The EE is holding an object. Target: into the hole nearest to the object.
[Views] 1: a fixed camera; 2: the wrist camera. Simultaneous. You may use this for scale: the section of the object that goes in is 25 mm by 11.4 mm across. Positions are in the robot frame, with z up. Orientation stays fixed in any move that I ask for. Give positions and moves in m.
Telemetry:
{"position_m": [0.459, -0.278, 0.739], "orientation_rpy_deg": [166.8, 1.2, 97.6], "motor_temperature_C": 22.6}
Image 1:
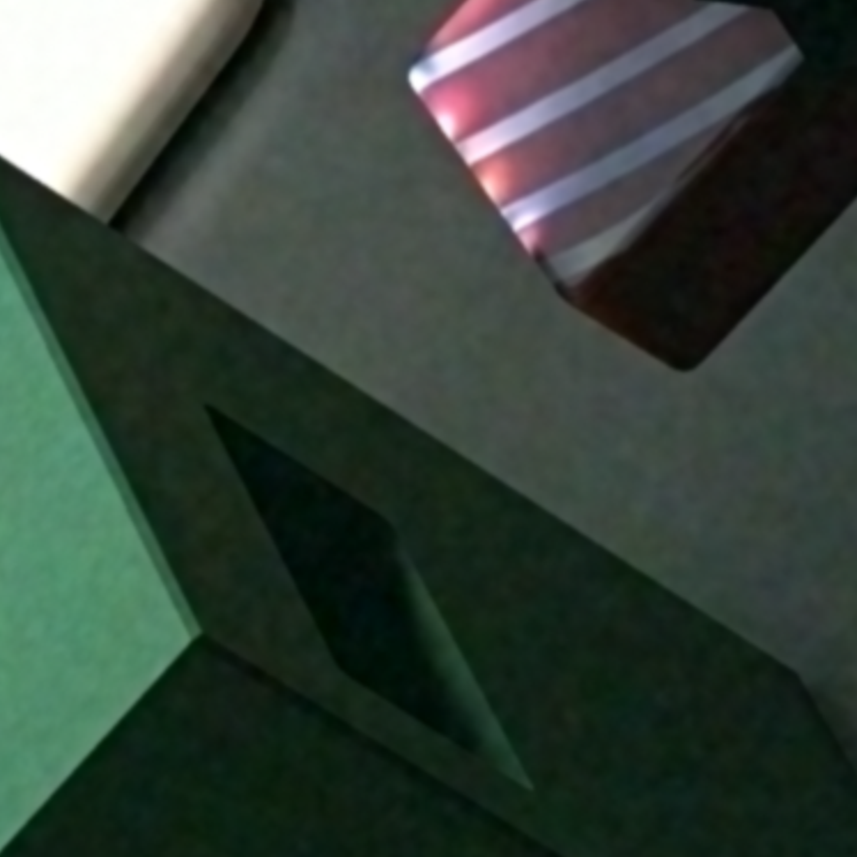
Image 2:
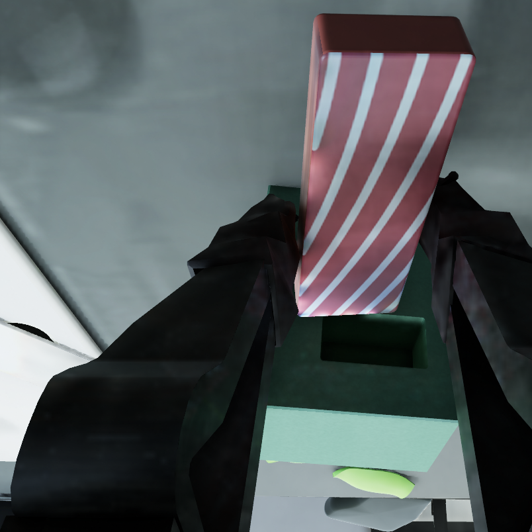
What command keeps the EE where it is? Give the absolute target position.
[0.459, -0.278, 0.739]
